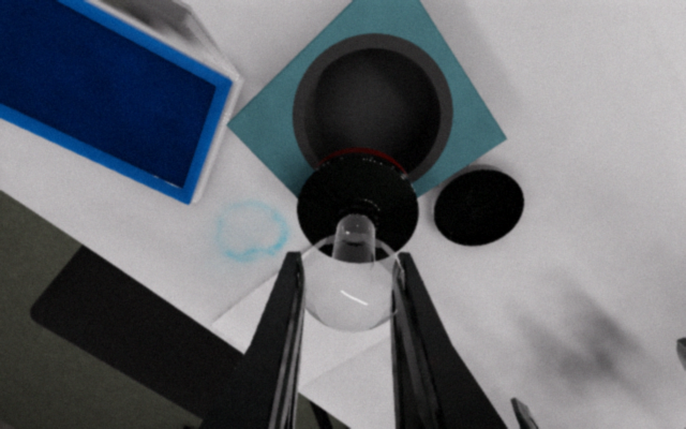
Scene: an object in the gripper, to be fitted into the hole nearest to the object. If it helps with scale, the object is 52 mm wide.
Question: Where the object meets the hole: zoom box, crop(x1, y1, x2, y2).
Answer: crop(170, 0, 550, 380)
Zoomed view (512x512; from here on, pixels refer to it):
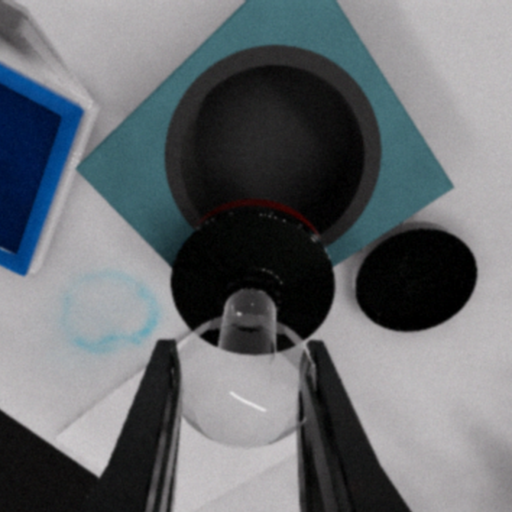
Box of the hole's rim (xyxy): [180, 65, 364, 248]
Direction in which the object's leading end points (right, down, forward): [0.08, -0.50, 0.86]
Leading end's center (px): (253, 267)
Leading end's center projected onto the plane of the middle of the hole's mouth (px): (254, 262)
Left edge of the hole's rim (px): (180, 164)
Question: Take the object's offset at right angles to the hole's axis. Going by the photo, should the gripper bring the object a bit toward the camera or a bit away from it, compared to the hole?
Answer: A bit toward the camera, 34 mm.
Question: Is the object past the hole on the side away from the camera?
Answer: Yes
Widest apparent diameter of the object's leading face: 143 px
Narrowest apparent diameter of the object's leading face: 127 px
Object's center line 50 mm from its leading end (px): (246, 358)
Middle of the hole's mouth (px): (271, 165)
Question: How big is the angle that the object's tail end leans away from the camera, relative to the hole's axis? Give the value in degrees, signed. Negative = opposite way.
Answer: 0.8
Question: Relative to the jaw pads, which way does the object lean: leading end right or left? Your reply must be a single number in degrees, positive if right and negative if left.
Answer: 4.8
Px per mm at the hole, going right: 3.2
